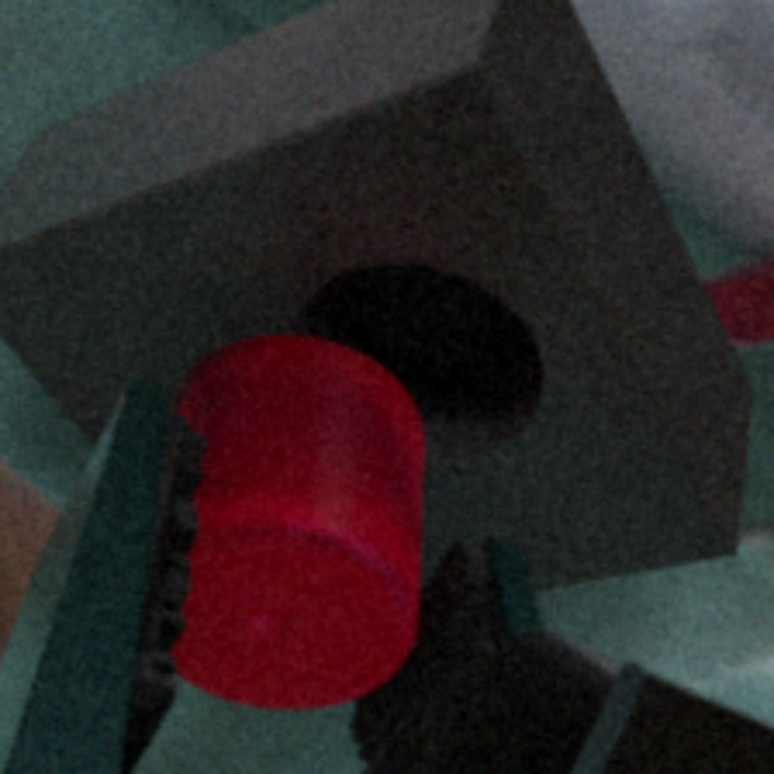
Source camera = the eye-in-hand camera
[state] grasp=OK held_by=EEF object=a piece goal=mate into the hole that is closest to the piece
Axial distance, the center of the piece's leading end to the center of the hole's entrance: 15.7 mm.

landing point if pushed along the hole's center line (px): (332, 344)
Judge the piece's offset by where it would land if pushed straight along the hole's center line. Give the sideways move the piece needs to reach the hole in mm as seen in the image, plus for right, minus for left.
+10.2 mm
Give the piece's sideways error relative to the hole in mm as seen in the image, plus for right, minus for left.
-10.2 mm
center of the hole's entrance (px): (415, 366)
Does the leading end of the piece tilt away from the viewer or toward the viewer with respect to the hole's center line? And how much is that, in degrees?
5° away
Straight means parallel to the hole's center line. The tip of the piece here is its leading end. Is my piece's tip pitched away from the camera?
Yes.
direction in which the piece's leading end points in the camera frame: [0.05, -0.73, 0.68]
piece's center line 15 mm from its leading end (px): (282, 528)
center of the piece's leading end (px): (297, 433)
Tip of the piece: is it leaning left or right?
Left.
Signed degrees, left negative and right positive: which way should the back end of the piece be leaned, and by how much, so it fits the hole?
-8°
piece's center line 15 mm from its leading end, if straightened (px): (259, 529)
